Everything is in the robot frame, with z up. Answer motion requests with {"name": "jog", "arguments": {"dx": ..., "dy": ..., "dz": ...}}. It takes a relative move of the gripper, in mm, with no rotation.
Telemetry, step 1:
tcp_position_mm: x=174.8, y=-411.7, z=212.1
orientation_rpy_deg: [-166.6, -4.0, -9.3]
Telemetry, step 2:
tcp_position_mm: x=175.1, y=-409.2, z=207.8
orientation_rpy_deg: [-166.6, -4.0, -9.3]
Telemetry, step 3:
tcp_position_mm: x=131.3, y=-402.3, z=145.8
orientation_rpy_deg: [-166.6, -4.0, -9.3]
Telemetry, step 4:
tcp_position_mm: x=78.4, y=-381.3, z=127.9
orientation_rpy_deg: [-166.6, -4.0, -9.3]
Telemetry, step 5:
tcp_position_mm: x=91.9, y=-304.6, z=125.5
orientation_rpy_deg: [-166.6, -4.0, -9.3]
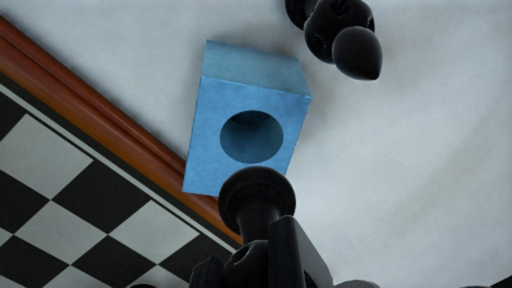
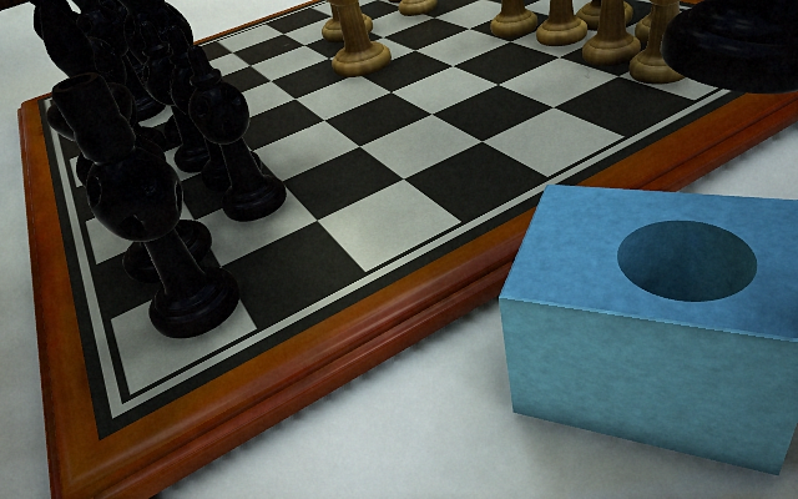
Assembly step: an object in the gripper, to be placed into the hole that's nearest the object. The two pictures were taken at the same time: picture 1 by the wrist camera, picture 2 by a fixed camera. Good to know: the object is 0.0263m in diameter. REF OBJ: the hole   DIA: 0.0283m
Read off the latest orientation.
[-166.6, -4.0, -9.3]
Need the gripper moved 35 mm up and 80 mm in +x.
{"name": "jog", "arguments": {"dx": 80.0, "dy": 0.0, "dz": 35.0}}
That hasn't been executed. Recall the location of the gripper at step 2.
x=175.1, y=-409.2, z=207.8
